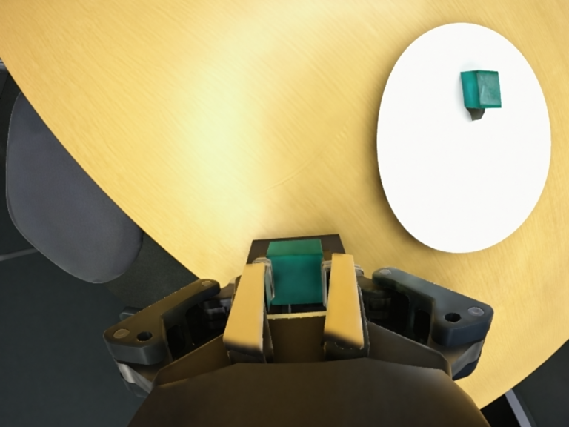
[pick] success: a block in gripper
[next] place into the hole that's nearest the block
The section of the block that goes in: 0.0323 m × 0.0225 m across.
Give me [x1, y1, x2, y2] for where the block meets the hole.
[250, 210, 410, 370]
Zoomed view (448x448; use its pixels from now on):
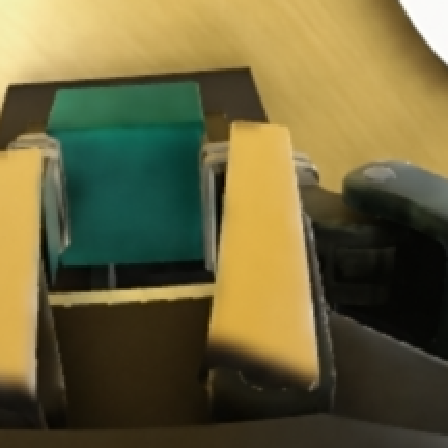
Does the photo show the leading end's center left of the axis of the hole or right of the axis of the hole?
left
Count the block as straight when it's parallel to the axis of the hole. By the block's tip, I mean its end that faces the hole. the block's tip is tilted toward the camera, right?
yes
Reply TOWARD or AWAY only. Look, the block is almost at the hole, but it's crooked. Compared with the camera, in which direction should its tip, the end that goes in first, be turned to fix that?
AWAY
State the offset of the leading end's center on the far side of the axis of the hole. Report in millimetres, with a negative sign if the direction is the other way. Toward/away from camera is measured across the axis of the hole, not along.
1
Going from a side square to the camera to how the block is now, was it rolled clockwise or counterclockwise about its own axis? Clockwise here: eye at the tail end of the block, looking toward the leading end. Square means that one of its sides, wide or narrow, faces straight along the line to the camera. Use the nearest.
clockwise
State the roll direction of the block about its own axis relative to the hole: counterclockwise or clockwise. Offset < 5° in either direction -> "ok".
ok
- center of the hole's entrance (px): [179, 250]
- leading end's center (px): [135, 237]
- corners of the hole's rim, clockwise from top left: [109, 223], [243, 213], [257, 277], [108, 288]
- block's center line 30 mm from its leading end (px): [126, 120]
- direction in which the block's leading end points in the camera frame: [0.09, 0.96, 0.27]
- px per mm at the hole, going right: 4.3
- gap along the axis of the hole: 4 mm
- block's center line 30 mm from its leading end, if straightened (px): [126, 128]
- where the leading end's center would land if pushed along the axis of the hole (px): [136, 249]
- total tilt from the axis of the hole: 7°
